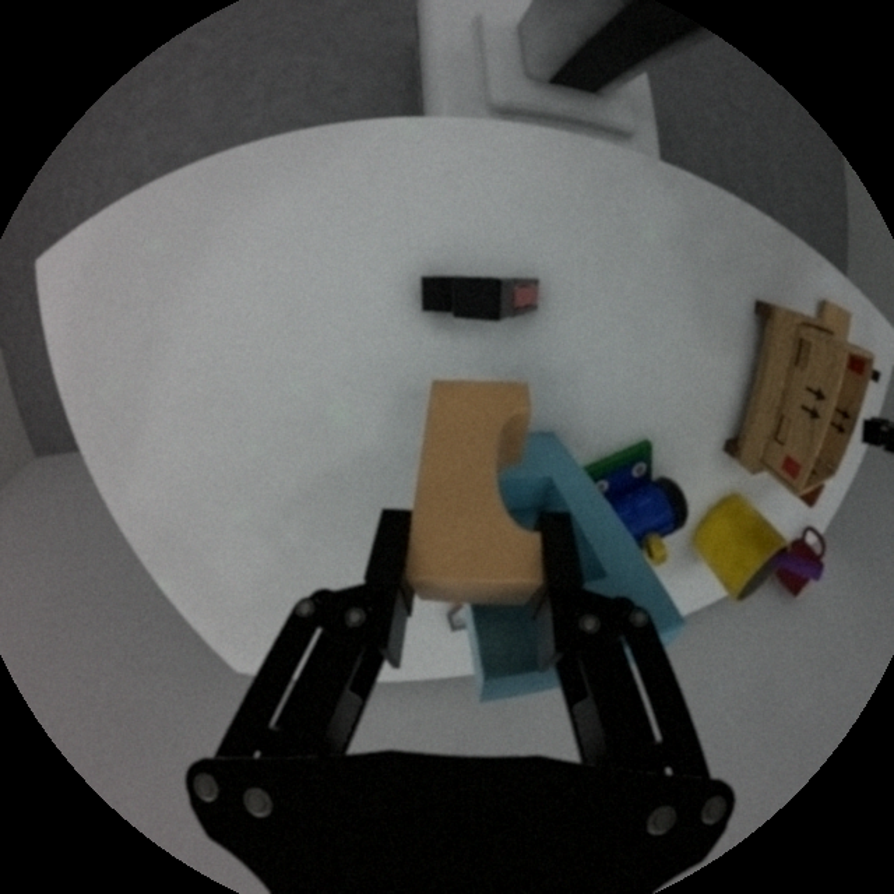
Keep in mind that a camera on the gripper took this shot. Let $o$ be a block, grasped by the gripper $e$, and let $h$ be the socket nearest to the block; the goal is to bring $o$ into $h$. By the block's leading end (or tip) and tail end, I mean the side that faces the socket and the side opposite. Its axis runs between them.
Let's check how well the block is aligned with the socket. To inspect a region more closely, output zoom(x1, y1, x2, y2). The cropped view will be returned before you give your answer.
zoom(190, 310, 700, 820)
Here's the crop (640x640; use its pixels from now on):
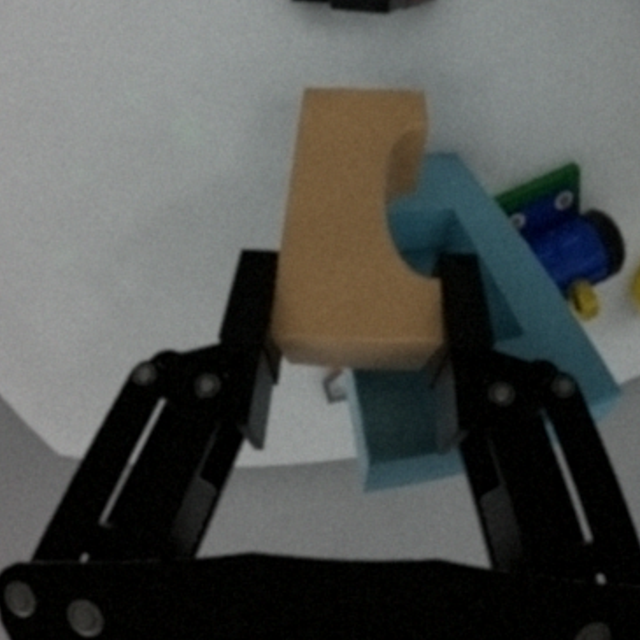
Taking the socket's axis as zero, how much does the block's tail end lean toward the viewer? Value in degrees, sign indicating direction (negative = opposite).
24
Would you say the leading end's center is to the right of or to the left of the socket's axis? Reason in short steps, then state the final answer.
Leading end at (359, 252), socket at (440, 269)
Gap along the axis ≈ 15.6 mm
Pushed straight in, it lands at (357, 295)
Its miss has a component of 78.4 px to the left
Scale that way ≈ 3.48 px/mm
Offset = 78.4 / 3.48 = 22.5 mm
=> left
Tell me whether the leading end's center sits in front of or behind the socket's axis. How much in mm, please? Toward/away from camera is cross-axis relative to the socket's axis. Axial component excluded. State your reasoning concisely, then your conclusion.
Leading end at (359, 252), socket at (440, 269)
Gap along the axis ≈ 15.6 mm
Pushed straight in, it lands at (357, 295)
Its miss has a component of 36.1 px toward the viewer
Scale that way ≈ 2.41 px/mm
Offset = 36.1 / 2.41 = 15.0 mm
=> 15.0 mm in front
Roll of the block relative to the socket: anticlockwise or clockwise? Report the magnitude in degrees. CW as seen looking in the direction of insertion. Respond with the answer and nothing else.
11° clockwise
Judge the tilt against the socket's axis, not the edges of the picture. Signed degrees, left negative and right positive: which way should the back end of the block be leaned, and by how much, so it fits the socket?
-3°
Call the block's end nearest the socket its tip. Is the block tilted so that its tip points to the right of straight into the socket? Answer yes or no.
no
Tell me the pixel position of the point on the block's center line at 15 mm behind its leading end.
(360, 224)
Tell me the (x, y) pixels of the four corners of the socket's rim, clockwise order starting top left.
(371, 215), (452, 208), (525, 335), (417, 357)
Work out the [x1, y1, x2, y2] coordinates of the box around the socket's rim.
[371, 208, 525, 357]
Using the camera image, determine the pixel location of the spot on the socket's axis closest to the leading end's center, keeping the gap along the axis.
(447, 227)
